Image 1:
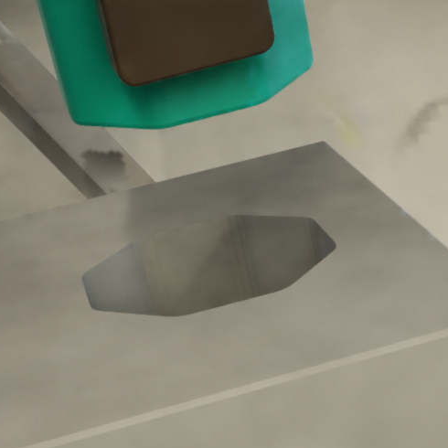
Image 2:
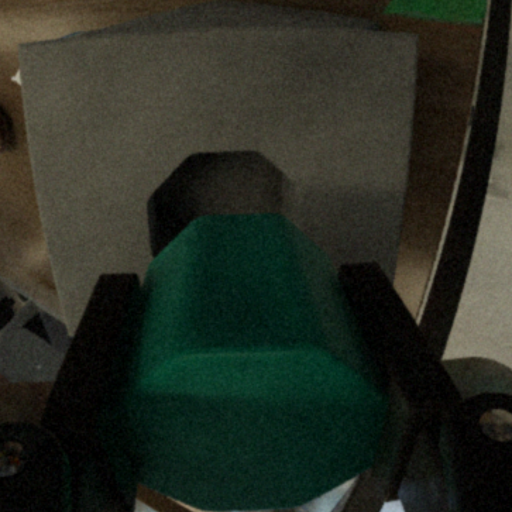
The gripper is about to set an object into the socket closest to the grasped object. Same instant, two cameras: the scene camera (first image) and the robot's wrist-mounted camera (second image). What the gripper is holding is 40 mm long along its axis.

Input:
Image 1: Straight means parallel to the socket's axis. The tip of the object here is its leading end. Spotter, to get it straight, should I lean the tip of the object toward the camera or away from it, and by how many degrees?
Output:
Toward the camera, 5°
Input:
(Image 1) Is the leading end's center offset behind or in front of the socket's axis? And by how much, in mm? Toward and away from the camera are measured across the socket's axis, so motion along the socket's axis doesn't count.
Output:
0.7 mm behind
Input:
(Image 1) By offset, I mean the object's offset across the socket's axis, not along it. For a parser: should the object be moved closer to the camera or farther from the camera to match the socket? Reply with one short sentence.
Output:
It should be moved closer to the camera.
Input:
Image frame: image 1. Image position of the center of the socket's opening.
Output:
x=207, y=261
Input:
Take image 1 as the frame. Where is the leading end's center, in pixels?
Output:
x=187, y=81
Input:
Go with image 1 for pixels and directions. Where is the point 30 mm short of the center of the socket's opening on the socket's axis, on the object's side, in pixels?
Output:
x=165, y=78
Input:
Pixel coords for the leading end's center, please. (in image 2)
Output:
x=240, y=295
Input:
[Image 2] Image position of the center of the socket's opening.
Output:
x=225, y=225
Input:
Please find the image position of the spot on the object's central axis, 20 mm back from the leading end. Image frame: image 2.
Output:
x=244, y=357
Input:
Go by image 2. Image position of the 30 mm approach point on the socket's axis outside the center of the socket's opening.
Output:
x=239, y=285
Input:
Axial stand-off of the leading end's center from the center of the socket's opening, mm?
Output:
28.7 mm
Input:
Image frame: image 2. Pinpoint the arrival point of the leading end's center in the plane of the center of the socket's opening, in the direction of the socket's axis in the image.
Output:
x=227, y=235
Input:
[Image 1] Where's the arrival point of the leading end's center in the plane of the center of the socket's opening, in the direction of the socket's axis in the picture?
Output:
x=225, y=255
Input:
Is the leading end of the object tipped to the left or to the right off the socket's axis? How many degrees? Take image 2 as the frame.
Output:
5 degrees right
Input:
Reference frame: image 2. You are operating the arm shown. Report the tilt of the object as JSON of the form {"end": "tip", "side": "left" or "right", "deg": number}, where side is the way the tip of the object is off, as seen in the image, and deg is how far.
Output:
{"end": "tip", "side": "right", "deg": 5}
